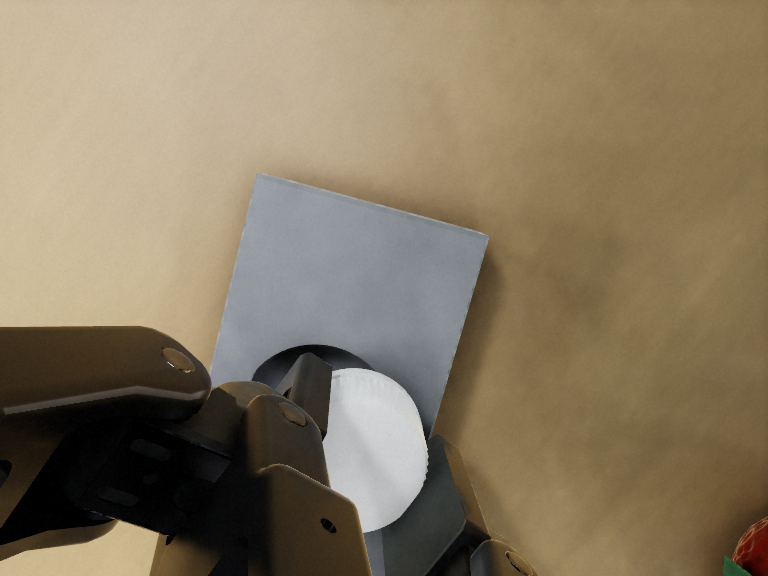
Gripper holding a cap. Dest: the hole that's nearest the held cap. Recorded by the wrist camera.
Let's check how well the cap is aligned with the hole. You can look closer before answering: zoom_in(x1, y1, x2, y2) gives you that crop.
zoom_in(130, 136, 570, 576)
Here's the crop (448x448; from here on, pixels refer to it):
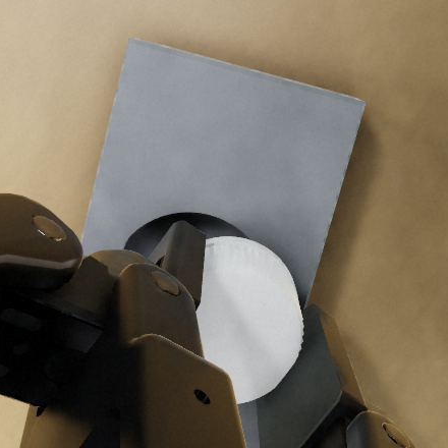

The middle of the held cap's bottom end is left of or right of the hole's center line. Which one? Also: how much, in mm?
9 mm right

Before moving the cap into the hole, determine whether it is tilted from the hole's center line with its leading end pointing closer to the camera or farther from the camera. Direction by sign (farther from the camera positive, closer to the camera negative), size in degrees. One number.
-1.1

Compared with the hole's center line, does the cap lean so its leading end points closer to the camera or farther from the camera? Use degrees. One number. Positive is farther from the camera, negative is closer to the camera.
-1.1
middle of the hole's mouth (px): (189, 291)
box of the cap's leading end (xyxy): [156, 236, 296, 368]
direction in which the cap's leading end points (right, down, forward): [-0.06, -0.18, 0.98]
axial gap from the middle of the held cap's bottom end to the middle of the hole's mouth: 2 mm
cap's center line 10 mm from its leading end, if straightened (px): (223, 321)
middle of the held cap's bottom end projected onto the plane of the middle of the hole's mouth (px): (227, 300)
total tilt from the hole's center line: 5.2°
